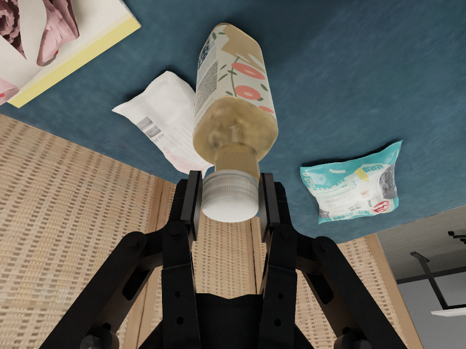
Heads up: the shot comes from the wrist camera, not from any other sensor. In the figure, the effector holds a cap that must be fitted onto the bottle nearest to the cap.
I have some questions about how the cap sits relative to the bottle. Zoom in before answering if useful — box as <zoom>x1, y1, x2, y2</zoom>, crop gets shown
<zoom>170, 140, 300, 270</zoom>
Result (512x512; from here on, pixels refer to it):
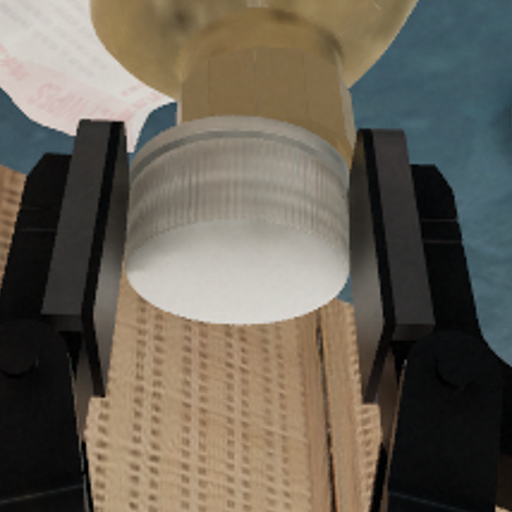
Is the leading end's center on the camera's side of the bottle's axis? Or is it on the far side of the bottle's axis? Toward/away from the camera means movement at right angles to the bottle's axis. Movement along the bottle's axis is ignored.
Camera's side
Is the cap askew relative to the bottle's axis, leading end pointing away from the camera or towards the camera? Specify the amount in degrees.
0°
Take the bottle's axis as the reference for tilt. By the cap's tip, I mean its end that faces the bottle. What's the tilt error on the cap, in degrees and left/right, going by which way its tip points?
3° right
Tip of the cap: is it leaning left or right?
Right.
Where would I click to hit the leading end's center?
(238, 182)
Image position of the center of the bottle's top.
(267, 171)
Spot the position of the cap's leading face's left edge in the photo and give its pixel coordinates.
(128, 183)
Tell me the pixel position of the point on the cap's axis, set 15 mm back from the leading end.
(237, 258)
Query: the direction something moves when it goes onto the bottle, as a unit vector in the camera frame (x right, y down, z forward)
[-0.04, -0.80, 0.59]
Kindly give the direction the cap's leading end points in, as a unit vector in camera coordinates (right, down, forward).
[0.01, -0.80, 0.60]
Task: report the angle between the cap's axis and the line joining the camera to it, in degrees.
56°
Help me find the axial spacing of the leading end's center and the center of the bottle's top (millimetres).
3.7 mm
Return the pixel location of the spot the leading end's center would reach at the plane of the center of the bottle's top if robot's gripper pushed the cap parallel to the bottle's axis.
(237, 164)
